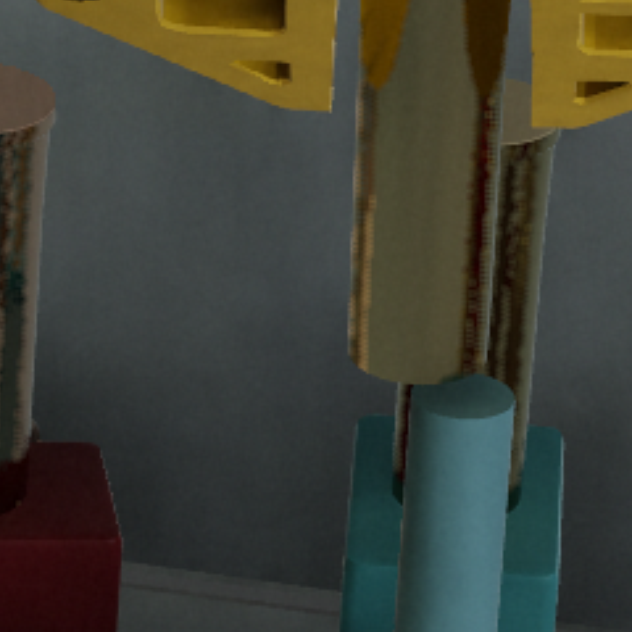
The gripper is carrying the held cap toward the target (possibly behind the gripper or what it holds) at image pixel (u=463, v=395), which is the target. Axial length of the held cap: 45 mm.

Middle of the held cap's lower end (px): x=417, y=352
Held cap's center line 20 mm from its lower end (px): x=427, y=151
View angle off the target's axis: 63.1 deg
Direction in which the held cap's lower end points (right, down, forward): [-0.07, 0.89, 0.46]
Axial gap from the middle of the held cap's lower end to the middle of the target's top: 1.8 mm
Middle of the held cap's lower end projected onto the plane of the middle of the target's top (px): x=416, y=370
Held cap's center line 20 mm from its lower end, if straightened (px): x=432, y=151
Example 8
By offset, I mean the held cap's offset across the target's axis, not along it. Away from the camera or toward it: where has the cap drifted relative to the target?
Away from it
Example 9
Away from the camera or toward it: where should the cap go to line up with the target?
Toward it
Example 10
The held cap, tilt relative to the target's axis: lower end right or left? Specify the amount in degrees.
1.2 deg right
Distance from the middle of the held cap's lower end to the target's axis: 6.1 mm
